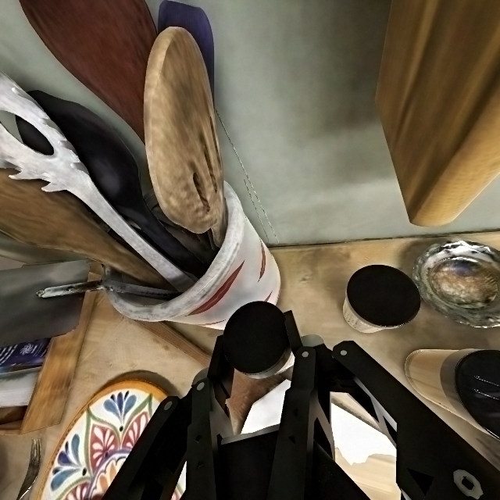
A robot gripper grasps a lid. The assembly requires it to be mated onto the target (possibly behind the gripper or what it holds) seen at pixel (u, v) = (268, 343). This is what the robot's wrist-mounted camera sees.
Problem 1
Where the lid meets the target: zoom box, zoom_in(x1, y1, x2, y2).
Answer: zoom_in(200, 280, 330, 410)
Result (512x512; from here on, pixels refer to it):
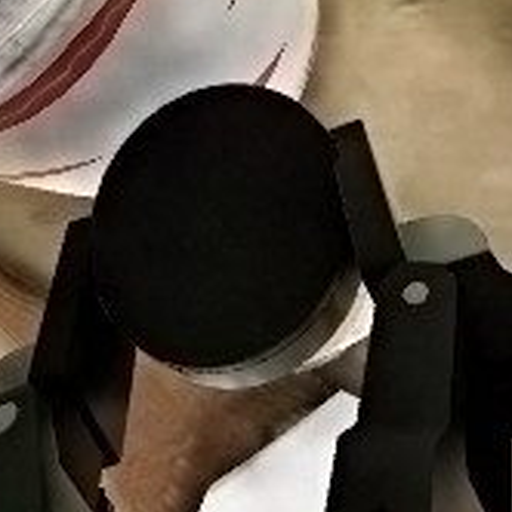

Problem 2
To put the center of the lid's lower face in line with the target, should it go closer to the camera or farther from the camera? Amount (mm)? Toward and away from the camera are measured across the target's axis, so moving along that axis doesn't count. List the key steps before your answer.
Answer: Leading end at [236, 233], target at [269, 252]
Gap along the axis ≈ 35.0 mm
Pushed straight on, it lands at [282, 238]
Its miss has a component of 12.7 px closer to the camera
Scale that way ≈ 4.24 px/mm
Offset = 12.7 / 4.24 = 3.0 mm
Final answer: Farther, 3.0 mm

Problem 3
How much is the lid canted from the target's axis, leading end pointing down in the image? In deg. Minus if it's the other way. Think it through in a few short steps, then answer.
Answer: Leading end at [236, 233]
10 mm back along its center line: [217, 214]
If it were straight, that would be at [219, 232]
The difference has a component of 17.7 px up in the image
At about 5.95 px/mm, that's 17.7 / 5.95 = 3.0 mm
Its back end leans asin(3.0 / 10) = 17° that way, so its leading end points down in the image
Final answer: 17

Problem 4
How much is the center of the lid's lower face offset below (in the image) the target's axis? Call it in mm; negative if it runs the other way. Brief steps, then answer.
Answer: Leading end at [236, 233], target at [269, 252]
Gap along the axis ≈ 35.0 mm
Pushed straight on, it lands at [282, 238]
Its miss has a component of 14.6 px up in the image
Scale that way ≈ 4.78 px/mm
Offset = 14.6 / 4.78 = 3.1 mm
Final answer: -3.1

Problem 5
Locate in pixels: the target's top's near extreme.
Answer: [372, 259]

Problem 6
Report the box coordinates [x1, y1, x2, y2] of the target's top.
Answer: [175, 147, 371, 370]

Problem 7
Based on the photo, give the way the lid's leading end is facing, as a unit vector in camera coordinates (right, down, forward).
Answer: [0.37, 0.66, 0.66]

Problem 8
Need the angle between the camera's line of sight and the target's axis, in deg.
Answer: 16°

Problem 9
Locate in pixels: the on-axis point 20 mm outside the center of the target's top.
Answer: [243, 251]
